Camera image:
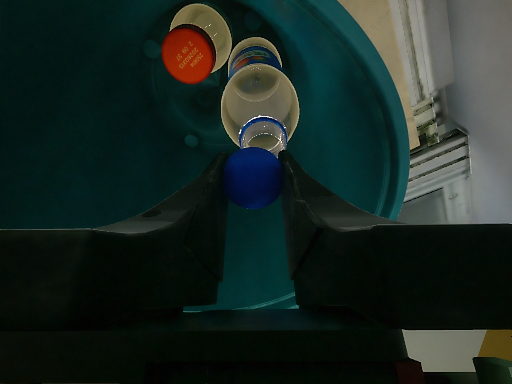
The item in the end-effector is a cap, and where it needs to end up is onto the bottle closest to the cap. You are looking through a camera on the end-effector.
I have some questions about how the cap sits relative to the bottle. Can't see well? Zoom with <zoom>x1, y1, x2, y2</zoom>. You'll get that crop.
<zoom>200, 100, 330, 230</zoom>
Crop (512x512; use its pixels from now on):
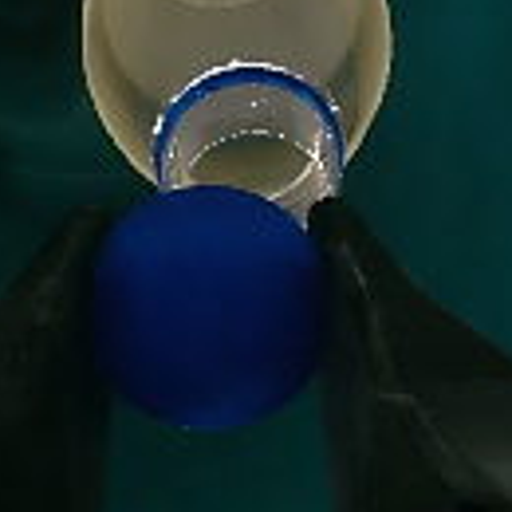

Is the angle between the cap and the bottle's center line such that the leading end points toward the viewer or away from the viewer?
away

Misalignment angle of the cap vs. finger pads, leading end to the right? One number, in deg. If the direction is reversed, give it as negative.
-1

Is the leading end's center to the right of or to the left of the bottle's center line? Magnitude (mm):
7.3 mm left

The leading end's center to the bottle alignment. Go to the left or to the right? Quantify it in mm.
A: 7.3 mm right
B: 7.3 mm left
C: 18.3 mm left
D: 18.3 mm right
A
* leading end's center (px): (208, 288)
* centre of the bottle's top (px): (253, 201)
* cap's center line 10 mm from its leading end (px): (209, 329)
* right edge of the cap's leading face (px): (322, 280)
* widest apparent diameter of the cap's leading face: 228 px
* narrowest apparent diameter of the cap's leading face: 196 px
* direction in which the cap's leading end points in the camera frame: [-0.02, -0.57, 0.82]
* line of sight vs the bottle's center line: 30 deg
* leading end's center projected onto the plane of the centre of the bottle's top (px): (205, 202)
